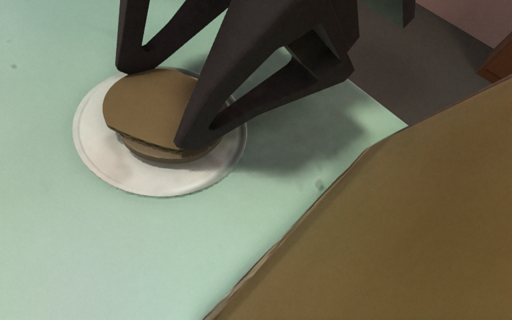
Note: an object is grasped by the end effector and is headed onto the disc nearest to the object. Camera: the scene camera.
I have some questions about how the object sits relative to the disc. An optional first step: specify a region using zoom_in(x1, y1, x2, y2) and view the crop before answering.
zoom_in(40, 0, 300, 260)
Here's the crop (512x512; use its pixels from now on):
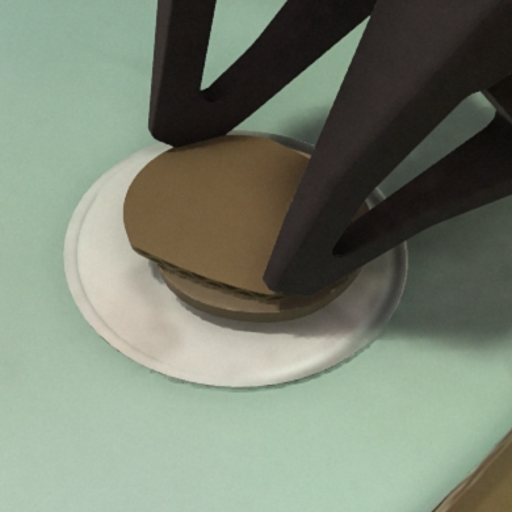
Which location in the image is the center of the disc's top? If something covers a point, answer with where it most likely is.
(263, 219)
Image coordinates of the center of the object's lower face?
(244, 216)
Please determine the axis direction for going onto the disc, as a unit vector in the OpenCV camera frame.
[-0.21, 0.55, 0.81]
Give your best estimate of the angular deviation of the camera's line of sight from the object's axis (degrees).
42.1
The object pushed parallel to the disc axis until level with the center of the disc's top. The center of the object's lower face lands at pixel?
(244, 220)
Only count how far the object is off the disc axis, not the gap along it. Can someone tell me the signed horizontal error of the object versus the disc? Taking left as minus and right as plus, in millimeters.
-4.6 mm
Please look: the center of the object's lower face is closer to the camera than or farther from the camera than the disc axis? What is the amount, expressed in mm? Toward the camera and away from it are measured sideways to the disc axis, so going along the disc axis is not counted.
0.2 mm closer
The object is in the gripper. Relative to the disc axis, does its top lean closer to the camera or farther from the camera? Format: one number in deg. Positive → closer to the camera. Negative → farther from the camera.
0.7
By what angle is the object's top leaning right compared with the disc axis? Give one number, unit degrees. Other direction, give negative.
0.7
